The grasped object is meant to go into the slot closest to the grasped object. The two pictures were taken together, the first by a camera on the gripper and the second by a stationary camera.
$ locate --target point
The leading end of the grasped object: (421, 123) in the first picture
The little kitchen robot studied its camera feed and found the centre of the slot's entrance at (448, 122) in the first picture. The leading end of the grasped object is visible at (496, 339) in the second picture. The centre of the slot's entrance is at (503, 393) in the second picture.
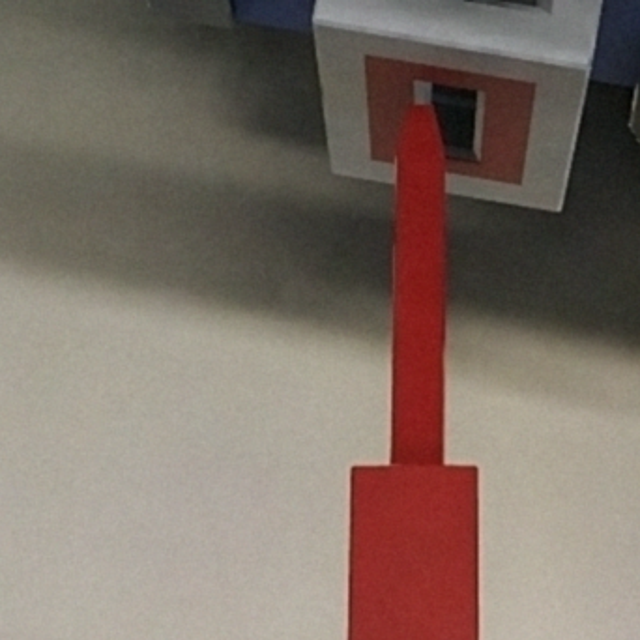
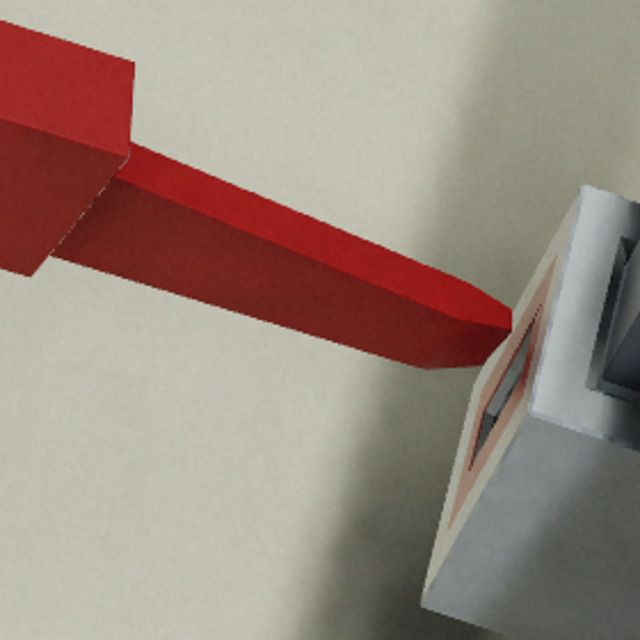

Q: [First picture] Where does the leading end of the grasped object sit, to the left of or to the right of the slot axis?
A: left

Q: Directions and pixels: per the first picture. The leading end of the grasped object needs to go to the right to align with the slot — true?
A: yes

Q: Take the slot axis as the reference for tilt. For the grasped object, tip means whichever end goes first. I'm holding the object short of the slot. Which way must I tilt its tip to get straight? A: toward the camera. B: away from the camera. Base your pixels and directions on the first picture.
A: A

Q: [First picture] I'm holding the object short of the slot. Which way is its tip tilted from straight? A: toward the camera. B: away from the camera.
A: B

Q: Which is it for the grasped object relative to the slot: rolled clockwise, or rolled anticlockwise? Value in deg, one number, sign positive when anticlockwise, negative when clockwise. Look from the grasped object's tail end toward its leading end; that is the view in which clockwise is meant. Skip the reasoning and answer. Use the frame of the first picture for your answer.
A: 3

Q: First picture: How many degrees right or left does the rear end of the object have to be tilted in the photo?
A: 9° left.

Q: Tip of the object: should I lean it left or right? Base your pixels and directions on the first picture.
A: Right.

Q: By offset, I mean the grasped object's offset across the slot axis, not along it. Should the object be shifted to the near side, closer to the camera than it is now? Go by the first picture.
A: No
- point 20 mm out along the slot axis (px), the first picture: (406, 346)
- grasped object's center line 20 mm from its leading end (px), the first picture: (420, 338)
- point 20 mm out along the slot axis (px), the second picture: (258, 310)
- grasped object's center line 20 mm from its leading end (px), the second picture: (261, 267)
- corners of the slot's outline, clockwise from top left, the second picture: (533, 322), (520, 374), (474, 462), (487, 410)
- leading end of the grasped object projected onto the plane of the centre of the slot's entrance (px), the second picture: (521, 348)
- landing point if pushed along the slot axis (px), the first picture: (425, 100)

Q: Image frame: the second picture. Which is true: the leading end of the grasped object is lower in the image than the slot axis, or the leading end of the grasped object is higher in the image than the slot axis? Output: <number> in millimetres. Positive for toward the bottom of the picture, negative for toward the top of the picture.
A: -3.7

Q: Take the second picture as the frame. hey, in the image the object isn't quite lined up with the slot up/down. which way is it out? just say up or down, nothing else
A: up
